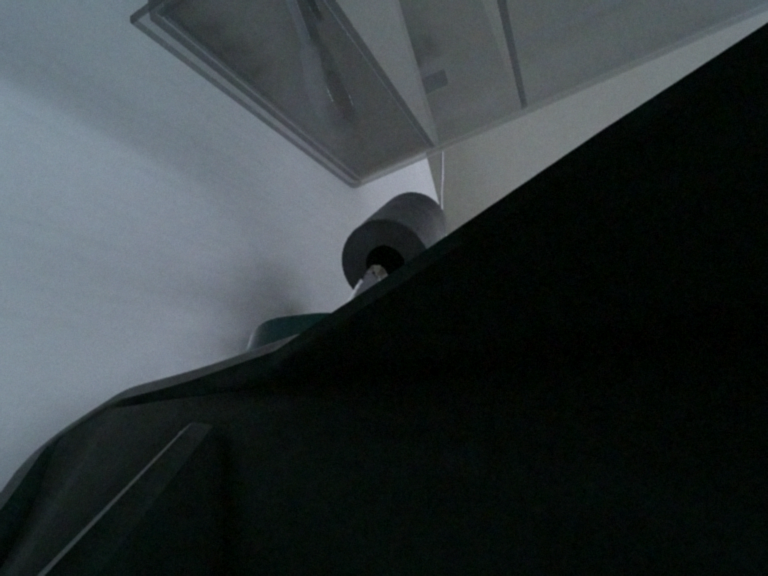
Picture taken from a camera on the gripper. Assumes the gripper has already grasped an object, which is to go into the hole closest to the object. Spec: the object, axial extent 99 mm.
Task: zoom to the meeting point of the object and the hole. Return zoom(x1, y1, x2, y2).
zoom(330, 210, 430, 310)
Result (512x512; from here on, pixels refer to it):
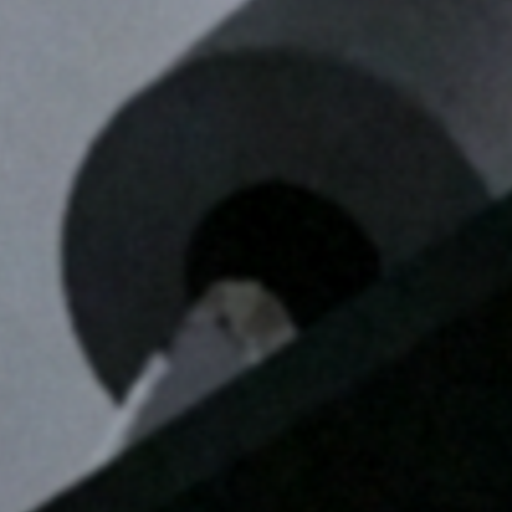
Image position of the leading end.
(255, 301)
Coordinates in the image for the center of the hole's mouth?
(280, 281)
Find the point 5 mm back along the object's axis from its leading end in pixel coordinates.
(229, 348)
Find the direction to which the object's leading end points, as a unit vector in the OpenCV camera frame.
[0.24, -0.50, 0.83]
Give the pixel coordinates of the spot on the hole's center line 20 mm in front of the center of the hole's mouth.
(178, 423)
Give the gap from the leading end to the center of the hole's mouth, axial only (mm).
4.3 mm
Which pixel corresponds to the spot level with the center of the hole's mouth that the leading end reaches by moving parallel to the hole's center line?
(274, 275)
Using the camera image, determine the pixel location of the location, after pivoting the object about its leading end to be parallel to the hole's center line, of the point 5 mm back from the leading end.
(230, 334)
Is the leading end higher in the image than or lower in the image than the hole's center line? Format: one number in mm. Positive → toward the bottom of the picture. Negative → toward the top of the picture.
-0.3
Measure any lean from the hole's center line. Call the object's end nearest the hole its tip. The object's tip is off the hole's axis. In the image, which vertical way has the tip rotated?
Up
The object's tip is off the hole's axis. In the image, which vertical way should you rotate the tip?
Down
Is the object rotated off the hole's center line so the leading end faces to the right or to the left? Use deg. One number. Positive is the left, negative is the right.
-1
